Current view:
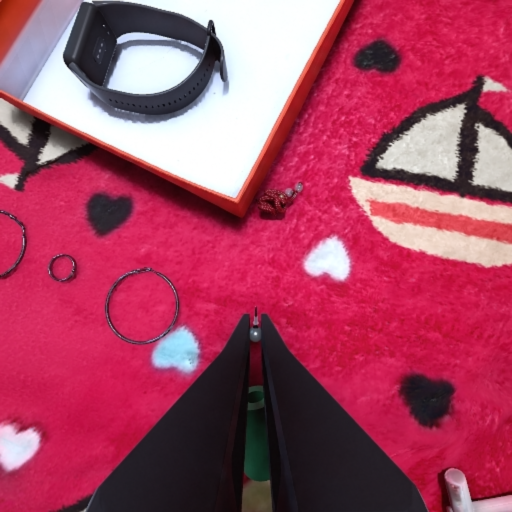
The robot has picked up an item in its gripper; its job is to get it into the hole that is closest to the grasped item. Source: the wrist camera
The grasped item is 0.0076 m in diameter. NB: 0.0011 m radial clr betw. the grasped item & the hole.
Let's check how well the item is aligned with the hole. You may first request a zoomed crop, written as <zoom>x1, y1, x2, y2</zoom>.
<zoom>190, 270, 340, 420</zoom>
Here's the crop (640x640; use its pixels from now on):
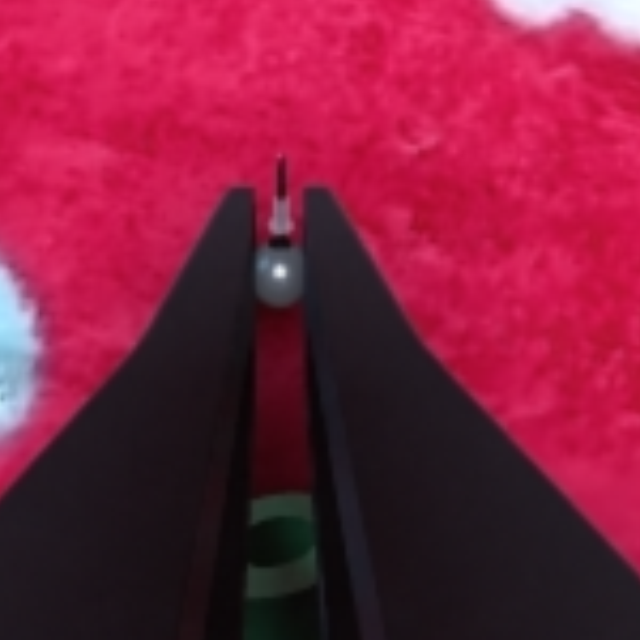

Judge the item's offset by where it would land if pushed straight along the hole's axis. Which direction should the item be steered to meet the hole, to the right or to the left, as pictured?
It should be steered to the left.

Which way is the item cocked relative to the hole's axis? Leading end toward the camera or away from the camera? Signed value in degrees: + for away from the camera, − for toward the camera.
14

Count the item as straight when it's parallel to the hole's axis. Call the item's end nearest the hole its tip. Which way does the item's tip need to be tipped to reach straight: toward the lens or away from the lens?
Toward the lens, by 14°.

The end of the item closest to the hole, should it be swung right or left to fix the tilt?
It should be swung right.

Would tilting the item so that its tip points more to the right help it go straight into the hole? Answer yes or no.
yes
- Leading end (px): [279, 302]
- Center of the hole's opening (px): [276, 540]
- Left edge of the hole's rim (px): [233, 548]
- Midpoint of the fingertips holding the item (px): [279, 225]
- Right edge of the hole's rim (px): [318, 532]
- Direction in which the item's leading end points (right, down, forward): [-0.02, 0.99, 0.15]
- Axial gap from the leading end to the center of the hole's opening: 26 mm
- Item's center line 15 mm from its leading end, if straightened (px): [260, 174]
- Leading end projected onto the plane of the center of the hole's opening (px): [311, 531]
